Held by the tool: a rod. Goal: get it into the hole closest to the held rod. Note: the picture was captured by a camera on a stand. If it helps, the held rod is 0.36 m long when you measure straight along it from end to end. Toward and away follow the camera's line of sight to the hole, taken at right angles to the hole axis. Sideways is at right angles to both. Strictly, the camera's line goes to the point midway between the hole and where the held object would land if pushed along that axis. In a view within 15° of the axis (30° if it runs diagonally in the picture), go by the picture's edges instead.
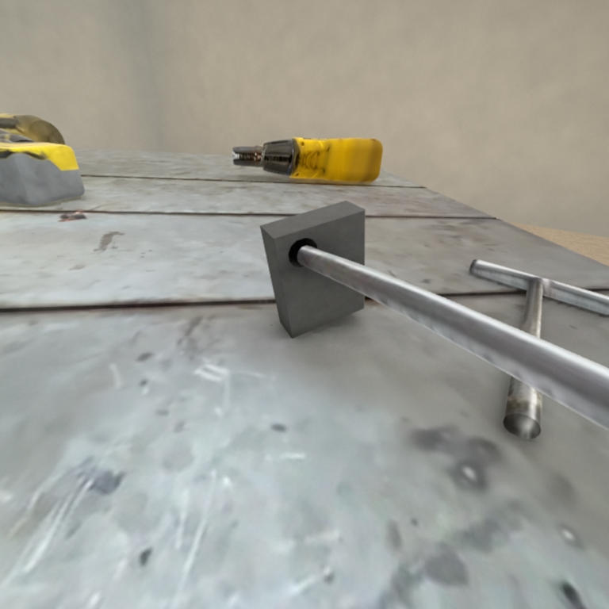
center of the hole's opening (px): (303,252)
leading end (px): (305,255)
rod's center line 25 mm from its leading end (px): (332,269)
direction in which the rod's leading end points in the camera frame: [-0.42, -0.35, 0.83]
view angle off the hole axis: 35°
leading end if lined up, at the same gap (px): (304,254)
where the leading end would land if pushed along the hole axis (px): (304,254)
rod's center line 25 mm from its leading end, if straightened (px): (332,278)
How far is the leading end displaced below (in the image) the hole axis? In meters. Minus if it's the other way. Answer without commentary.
0.000
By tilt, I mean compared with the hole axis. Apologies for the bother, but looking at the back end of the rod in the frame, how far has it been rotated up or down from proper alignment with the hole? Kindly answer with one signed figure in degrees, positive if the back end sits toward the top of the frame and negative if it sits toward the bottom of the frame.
+6°
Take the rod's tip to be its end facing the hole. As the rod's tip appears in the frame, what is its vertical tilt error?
Tip tilted down
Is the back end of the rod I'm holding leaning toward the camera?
Yes.
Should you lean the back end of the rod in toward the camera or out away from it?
away
